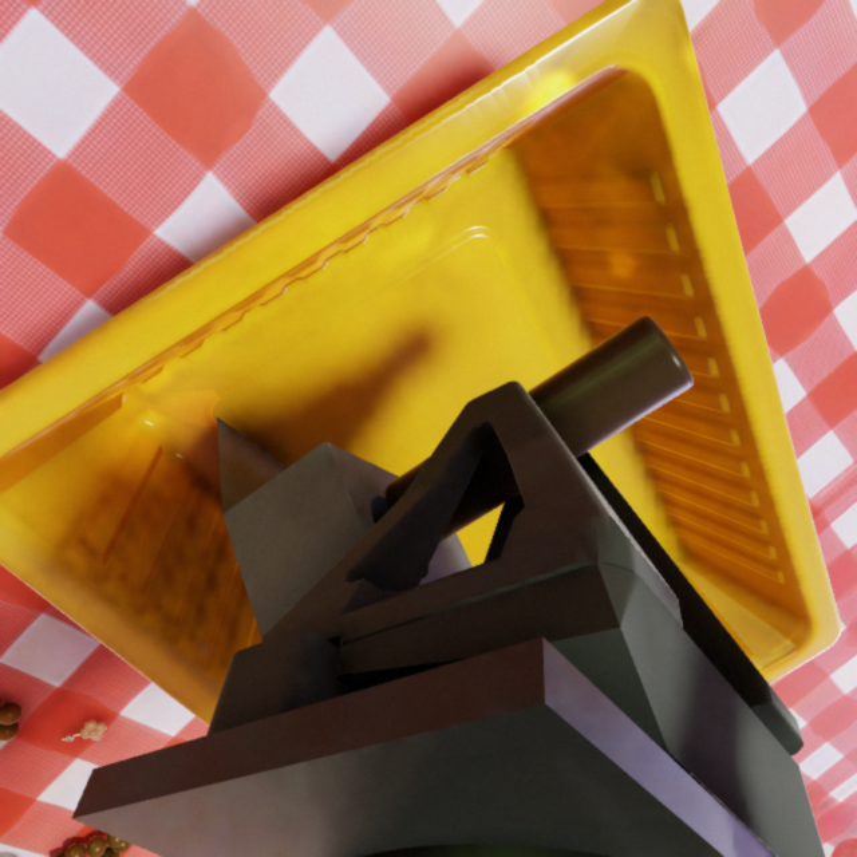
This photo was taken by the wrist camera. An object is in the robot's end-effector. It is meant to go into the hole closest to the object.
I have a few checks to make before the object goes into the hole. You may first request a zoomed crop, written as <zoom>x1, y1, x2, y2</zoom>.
<zoom>300, 330, 630, 660</zoom>
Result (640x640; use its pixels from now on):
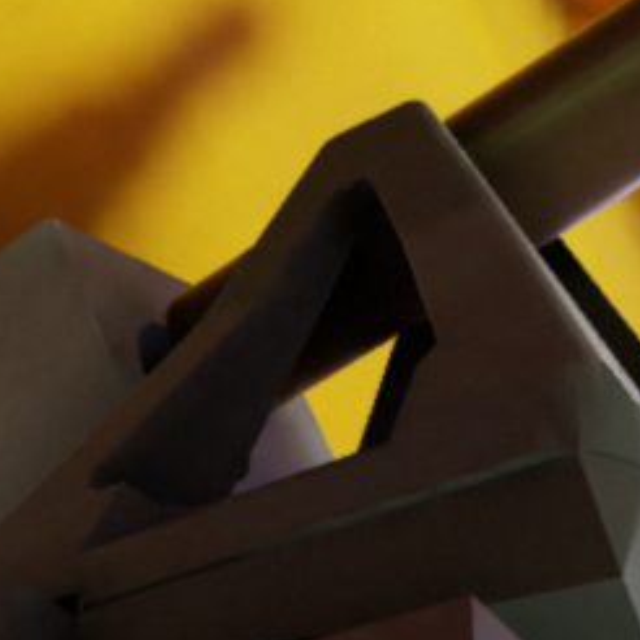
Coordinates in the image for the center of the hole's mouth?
(195, 400)
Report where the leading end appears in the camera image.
(207, 364)
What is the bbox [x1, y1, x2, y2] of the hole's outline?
[137, 322, 250, 481]
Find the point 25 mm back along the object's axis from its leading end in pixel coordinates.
(368, 261)
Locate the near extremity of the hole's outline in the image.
(167, 419)
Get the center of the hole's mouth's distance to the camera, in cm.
17.2 cm
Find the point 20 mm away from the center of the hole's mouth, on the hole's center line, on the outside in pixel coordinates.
(324, 316)
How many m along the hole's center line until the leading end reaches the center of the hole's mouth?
0.0032 m
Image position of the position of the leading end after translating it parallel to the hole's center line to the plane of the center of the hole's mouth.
(187, 377)
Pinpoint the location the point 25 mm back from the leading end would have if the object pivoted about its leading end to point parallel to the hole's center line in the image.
(368, 259)
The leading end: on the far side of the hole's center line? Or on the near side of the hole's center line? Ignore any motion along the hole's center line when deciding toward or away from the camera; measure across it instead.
far side
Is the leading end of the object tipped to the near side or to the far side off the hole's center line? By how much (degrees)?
2.0 deg to the far side
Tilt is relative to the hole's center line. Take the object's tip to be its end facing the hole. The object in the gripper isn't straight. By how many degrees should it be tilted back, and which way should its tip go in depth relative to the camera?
2.0°, tip toward the camera
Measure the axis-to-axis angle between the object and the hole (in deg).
2.1
